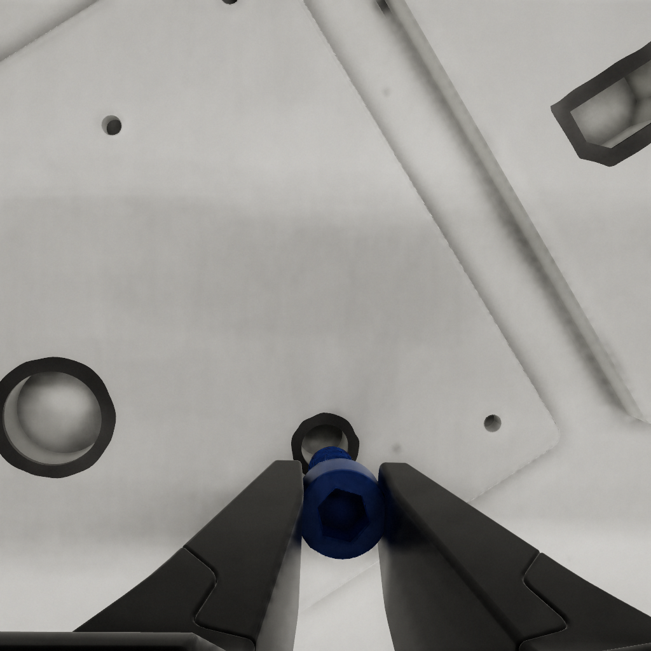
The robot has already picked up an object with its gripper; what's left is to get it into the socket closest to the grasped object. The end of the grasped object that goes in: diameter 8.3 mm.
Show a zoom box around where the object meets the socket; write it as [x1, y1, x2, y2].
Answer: [240, 380, 390, 530]
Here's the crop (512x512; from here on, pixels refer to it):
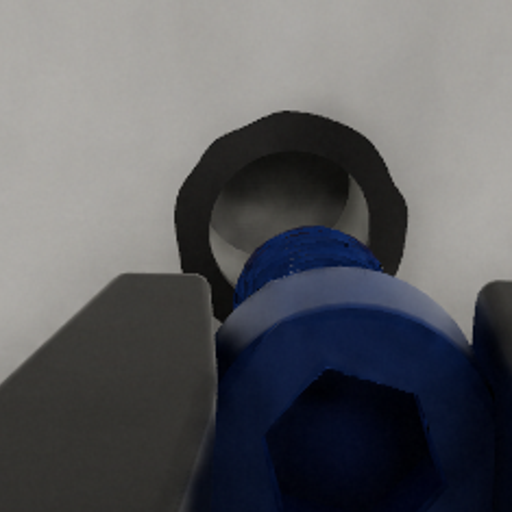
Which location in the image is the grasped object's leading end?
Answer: (310, 300)
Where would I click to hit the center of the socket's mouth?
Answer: (290, 230)
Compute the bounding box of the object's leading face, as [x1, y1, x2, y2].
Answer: [232, 222, 389, 379]
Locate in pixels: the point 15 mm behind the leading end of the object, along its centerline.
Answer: (332, 373)
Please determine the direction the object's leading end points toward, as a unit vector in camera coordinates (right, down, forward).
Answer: [-0.06, -0.03, 1.00]
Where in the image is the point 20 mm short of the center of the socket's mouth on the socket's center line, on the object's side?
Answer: (332, 348)
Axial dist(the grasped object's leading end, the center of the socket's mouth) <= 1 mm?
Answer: no
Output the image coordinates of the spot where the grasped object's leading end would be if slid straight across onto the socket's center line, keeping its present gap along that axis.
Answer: (299, 253)
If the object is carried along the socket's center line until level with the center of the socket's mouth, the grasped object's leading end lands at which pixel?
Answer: (302, 275)
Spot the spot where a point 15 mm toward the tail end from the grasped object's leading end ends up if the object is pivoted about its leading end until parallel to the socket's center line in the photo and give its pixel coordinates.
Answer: (344, 398)
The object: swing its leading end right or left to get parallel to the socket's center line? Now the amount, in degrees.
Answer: 1° left
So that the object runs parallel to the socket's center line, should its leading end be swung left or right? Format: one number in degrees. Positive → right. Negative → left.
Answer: -1
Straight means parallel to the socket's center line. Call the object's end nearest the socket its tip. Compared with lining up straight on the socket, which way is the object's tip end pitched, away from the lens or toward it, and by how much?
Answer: Away from the lens, 5°
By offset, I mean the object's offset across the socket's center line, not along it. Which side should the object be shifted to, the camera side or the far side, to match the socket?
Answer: The camera side, 3 mm.
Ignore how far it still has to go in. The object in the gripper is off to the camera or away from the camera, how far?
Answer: Away from the camera, 3 mm.
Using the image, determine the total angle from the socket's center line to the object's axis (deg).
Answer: 5
